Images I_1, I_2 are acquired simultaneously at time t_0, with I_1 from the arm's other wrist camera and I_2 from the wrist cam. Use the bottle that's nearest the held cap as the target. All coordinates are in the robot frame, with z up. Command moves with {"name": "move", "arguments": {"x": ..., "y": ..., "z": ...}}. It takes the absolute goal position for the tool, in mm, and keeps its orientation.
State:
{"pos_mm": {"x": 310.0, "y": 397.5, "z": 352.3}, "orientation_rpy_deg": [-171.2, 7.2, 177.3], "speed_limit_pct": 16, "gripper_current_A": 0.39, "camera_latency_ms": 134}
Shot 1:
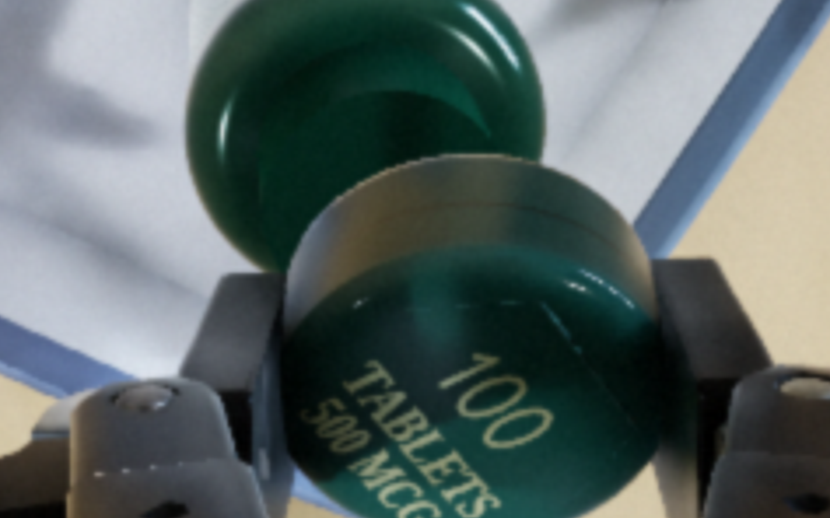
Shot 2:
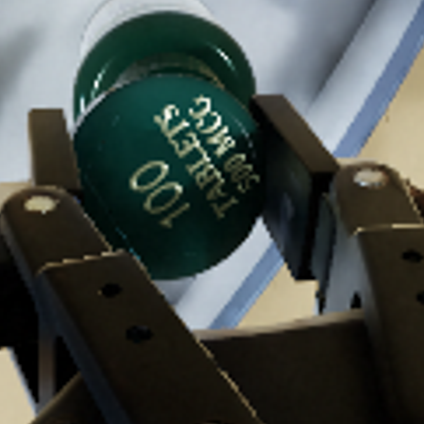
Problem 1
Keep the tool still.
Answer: {"name": "move", "arguments": {"x": 310.0, "y": 397.5, "z": 352.3}}
